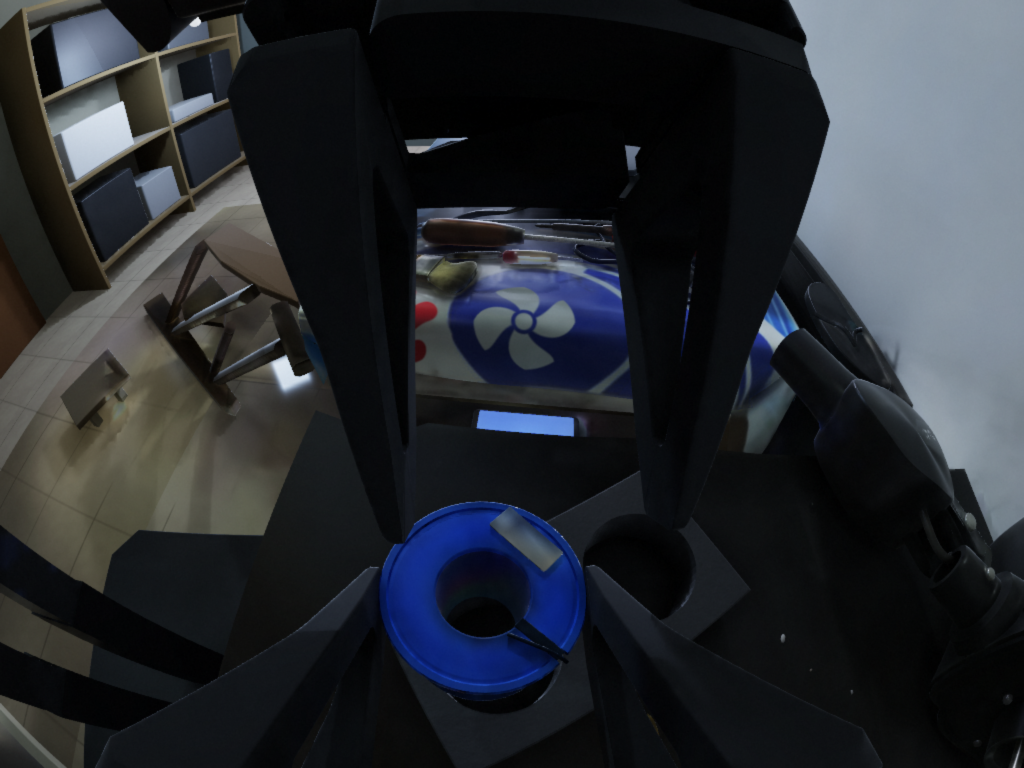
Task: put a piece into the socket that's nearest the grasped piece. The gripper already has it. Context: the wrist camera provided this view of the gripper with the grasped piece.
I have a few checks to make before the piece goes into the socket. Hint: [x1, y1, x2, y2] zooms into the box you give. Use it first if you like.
[390, 488, 670, 768]
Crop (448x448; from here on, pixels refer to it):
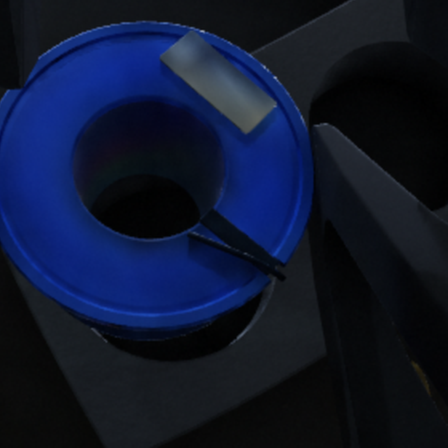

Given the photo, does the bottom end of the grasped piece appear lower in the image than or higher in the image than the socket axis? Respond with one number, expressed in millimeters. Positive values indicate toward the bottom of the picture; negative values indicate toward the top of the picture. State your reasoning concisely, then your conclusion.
Lower end at [145, 225], socket at [170, 259]
Gap along the axis ≈ 37.3 mm
Pushed straight in, it lands at [149, 256]
Its miss has a component of 2.5 px toward the top of the picture
Scale that way ≈ 3.84 px/mm
Offset = 2.5 / 3.84 = 0.7 mm
So: -0.7

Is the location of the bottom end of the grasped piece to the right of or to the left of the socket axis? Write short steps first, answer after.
Lower end at [145, 225], socket at [170, 259]
Gap along the axis ≈ 37.3 mm
Pushed straight in, it lands at [149, 256]
Its miss has a component of 20.6 px to the left
Scale that way ≈ 4.13 px/mm
Offset = 20.6 / 4.13 = 5.0 mm
So: left

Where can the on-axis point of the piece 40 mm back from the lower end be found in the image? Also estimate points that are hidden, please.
[148, 168]

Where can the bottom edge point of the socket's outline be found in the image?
[168, 361]

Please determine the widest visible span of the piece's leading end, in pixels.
239 px

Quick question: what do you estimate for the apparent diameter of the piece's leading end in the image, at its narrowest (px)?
221 px

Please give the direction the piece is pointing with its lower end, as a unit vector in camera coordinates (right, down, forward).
[-0.07, 0.69, 0.72]

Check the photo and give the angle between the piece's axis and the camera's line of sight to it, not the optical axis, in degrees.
13 degrees
